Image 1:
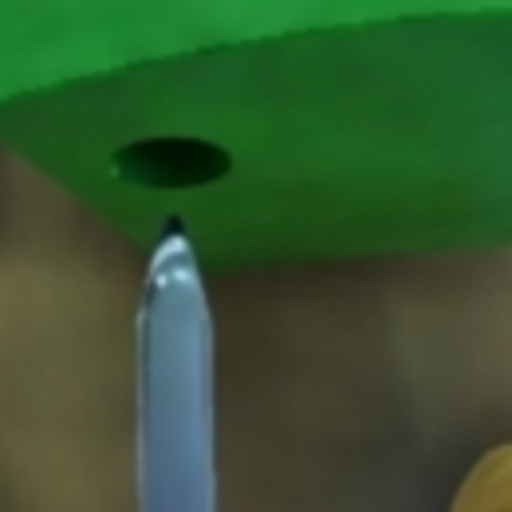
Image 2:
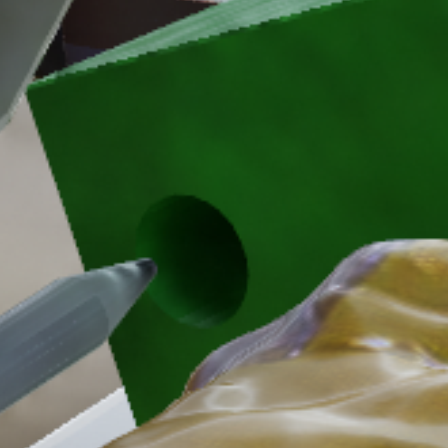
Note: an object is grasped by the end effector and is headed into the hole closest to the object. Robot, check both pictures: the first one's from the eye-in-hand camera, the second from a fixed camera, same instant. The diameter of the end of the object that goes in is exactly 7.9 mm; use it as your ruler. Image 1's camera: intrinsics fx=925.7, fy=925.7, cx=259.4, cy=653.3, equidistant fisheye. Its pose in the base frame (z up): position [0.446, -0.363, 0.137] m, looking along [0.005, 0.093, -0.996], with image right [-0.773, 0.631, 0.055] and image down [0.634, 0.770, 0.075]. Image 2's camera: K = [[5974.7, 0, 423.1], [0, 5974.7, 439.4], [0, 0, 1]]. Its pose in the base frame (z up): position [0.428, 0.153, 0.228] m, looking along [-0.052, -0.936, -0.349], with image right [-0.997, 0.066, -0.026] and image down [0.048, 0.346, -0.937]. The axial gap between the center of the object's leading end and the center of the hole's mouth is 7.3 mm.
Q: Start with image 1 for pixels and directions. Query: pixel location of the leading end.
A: [173, 216]
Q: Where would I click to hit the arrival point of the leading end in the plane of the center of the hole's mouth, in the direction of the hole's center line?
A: [173, 157]
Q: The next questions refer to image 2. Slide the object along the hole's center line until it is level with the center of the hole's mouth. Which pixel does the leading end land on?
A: [193, 246]
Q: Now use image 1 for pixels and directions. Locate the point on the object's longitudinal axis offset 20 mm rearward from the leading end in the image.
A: [176, 397]
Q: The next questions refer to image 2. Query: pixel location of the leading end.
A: [149, 267]
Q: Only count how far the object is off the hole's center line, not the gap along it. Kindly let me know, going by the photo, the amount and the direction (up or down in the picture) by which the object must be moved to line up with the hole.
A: Down, 1.2 mm
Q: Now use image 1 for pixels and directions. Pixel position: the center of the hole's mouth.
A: [170, 164]
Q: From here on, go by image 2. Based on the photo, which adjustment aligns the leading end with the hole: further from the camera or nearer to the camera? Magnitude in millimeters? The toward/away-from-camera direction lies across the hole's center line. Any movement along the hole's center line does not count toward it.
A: 1.1 mm further
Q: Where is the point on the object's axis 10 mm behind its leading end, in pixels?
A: [88, 307]
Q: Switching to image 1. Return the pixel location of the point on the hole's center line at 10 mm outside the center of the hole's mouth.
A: [170, 244]
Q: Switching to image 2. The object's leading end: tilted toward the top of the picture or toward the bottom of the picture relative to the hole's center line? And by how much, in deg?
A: 6° up
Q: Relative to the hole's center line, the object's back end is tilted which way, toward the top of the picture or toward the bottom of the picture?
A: Down
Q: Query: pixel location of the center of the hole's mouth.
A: [191, 261]
